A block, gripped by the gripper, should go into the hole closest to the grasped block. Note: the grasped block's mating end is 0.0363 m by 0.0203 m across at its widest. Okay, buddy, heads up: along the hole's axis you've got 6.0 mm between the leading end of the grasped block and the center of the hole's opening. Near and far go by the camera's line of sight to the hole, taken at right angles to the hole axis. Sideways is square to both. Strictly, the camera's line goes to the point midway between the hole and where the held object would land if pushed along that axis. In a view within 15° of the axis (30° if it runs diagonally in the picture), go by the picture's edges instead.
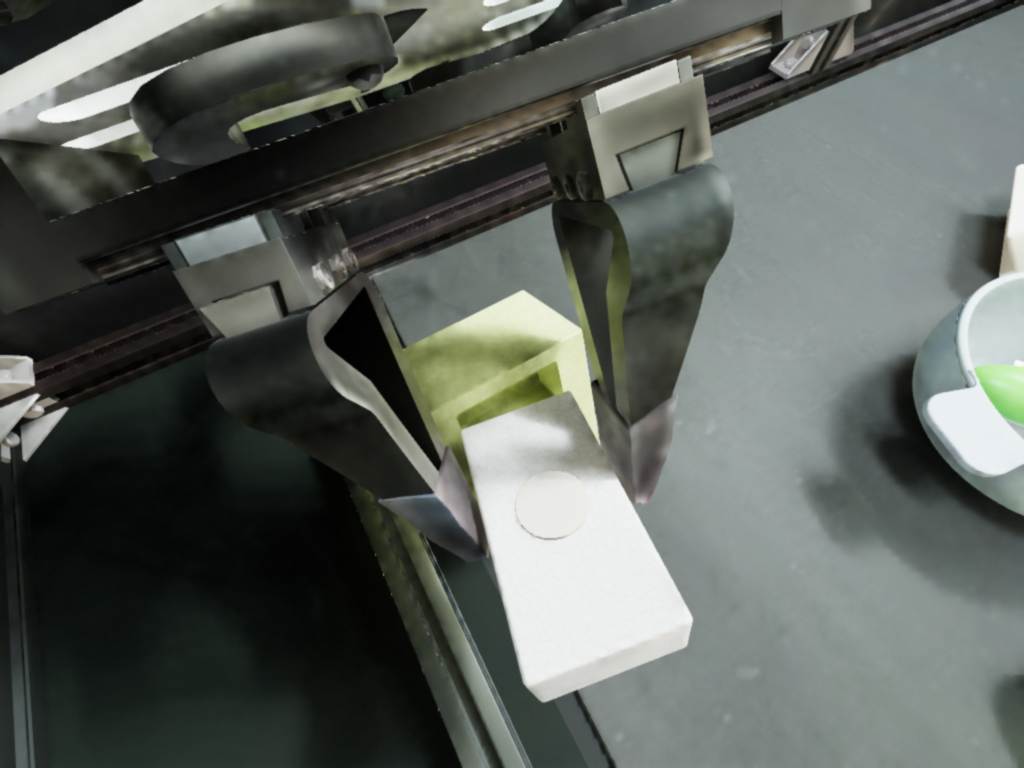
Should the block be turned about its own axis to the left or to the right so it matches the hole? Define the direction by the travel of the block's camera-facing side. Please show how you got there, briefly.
Across its leading end, its midline runs from x=468, y=447 to x=573, y=409
Matched to the hole, that would run from x=468, y=447 to x=574, y=410
So it's rolled about 2° to the left
Answer: right
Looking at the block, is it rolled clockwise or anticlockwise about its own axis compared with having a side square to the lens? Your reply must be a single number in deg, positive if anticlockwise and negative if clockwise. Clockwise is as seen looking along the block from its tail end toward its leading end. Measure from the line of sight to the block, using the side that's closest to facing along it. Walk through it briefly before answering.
Across its leading end, its midline runs from x=468, y=447 to x=573, y=409
Square to the camera, that would run from x=469, y=448 to x=573, y=408
So it's rolled about 2° clockwise
Answer: -2
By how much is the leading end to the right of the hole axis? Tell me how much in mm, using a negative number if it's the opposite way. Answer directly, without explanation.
-2.2
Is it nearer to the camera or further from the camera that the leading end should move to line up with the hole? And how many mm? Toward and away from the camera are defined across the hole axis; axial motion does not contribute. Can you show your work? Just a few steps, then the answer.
Leading end at x=521, y=428, hole at x=515, y=410
Gap along the axis ≈ 6.0 mm
Pushed straight in, it lands at x=512, y=418
Its miss has a component of 3.9 px further from the camera
Scale that way ≈ 2.11 px/mm
Offset = 3.9 / 2.11 = 1.8 mm
Answer: 1.8 mm nearer
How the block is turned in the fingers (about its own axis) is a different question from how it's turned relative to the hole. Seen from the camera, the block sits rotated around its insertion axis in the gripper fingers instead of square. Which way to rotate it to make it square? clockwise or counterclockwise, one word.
counterclockwise
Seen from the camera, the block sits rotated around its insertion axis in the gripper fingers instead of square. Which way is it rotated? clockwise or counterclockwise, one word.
clockwise
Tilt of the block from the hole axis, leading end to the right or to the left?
right
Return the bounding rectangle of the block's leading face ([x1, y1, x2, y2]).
[459, 388, 577, 465]
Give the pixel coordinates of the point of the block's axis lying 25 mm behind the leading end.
x=546, y=492
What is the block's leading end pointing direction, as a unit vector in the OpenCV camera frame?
[-0.26, -0.65, 0.71]
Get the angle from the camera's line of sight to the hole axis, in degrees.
45
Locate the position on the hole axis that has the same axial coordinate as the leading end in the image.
x=524, y=420
